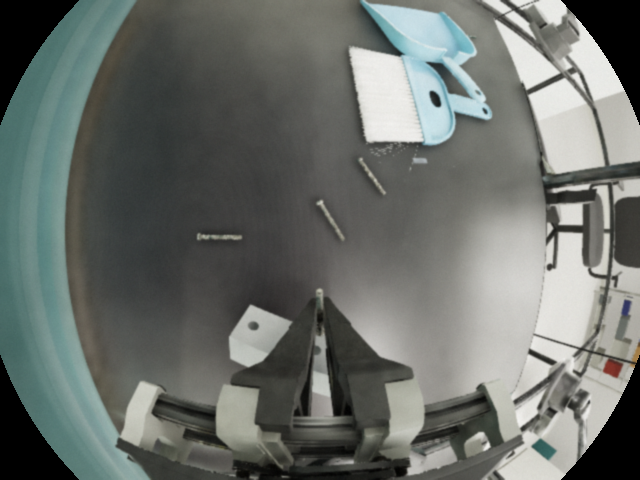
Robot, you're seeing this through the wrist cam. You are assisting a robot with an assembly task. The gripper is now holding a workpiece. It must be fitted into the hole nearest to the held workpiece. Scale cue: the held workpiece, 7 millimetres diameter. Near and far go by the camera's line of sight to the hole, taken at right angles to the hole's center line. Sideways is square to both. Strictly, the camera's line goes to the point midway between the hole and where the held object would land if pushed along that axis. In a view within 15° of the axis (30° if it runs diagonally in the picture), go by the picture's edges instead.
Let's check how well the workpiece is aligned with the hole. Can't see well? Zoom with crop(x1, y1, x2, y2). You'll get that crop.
crop(270, 270, 370, 370)
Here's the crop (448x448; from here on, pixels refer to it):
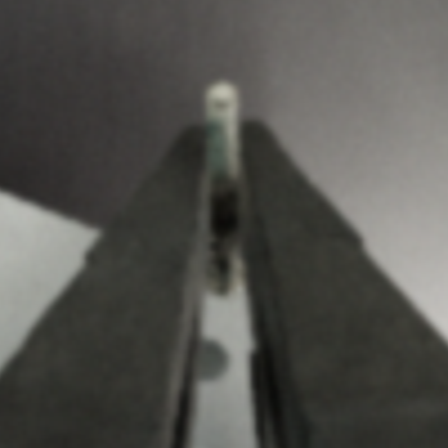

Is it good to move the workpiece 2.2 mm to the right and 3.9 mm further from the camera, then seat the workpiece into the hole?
No. That move goes the wrong way. Swing the workpiece's tail end 14° to the right and 7° further from the camera, pivoting on its leading end. Shift the workpiece 2.2 mm to the right and 3.9 mm nearer to the camera. Then slide it straight in.

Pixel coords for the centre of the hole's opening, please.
(205, 359)

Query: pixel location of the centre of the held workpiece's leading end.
(225, 284)

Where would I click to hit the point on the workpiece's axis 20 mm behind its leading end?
(224, 204)

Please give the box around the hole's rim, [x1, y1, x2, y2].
[179, 337, 230, 381]

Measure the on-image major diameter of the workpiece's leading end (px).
46

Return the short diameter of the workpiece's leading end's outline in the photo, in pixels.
37

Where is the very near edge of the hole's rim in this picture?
(196, 378)

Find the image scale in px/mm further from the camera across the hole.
5.1

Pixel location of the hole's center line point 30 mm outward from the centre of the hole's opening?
(257, 251)

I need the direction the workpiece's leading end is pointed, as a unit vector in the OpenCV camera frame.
[0.01, 0.84, 0.55]

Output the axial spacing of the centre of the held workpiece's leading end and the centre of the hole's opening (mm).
15.3

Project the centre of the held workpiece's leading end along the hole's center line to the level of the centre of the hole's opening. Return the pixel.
(201, 336)

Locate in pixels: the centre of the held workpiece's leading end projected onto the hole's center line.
(230, 308)
